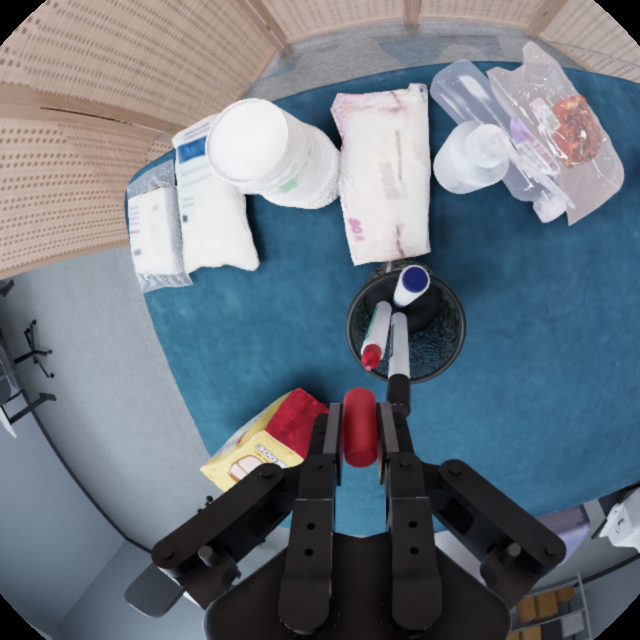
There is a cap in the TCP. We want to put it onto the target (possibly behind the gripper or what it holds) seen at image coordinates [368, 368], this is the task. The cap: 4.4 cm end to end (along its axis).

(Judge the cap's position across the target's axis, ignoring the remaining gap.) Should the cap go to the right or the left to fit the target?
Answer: It should go to the right.
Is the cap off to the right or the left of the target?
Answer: It's off to the left.
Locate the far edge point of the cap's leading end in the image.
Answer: [356, 412]
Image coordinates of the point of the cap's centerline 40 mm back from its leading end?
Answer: [360, 452]
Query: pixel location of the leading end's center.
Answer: [359, 400]
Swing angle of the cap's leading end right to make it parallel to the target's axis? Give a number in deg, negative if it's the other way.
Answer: +8
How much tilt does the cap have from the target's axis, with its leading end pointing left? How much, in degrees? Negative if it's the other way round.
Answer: +8
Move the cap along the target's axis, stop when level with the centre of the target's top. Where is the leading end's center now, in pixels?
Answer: [365, 375]
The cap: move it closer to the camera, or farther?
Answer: Closer
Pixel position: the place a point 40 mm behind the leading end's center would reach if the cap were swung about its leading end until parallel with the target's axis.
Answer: [347, 451]
